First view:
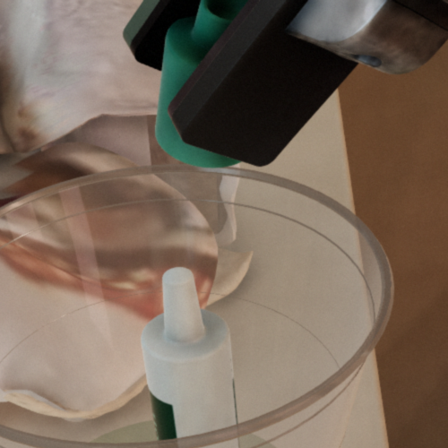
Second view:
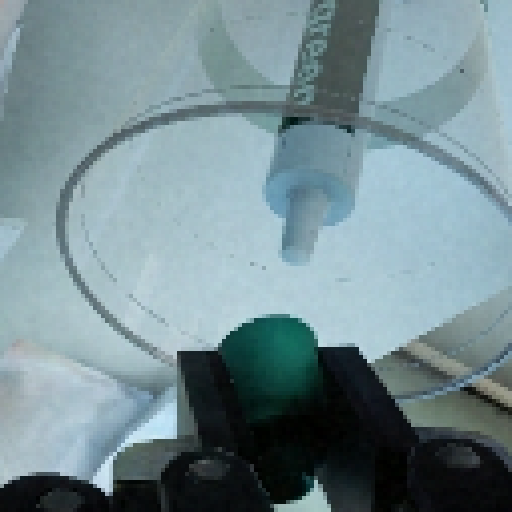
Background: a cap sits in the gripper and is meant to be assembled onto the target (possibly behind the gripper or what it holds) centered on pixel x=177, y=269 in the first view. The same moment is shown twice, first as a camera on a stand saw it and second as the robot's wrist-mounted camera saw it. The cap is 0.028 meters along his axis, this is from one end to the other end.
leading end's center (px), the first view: (204, 139)
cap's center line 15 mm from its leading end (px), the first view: (218, 70)
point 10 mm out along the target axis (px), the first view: (172, 226)
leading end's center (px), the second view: (265, 346)
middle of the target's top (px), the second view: (294, 262)
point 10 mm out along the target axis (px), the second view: (284, 305)
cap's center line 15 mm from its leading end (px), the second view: (274, 420)
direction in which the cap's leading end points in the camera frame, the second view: [-0.01, -0.78, 0.62]
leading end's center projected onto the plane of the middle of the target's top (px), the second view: (290, 232)
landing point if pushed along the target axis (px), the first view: (214, 253)
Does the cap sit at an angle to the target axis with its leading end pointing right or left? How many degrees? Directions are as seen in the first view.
12 degrees left
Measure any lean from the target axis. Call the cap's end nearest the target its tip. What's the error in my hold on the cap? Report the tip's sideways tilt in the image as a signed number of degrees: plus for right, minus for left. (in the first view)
-12°
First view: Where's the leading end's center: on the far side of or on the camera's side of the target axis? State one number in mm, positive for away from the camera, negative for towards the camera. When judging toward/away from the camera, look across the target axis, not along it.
+5
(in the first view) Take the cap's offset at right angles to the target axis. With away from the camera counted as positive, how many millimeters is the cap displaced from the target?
5 mm
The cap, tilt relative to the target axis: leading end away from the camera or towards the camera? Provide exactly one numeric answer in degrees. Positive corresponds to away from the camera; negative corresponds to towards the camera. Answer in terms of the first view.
+12
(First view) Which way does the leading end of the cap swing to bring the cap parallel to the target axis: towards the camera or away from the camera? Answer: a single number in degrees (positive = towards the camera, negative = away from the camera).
+12
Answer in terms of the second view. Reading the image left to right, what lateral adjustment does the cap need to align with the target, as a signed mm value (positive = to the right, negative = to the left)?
+2 mm
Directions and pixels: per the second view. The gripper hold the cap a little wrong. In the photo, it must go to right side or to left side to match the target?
Right side
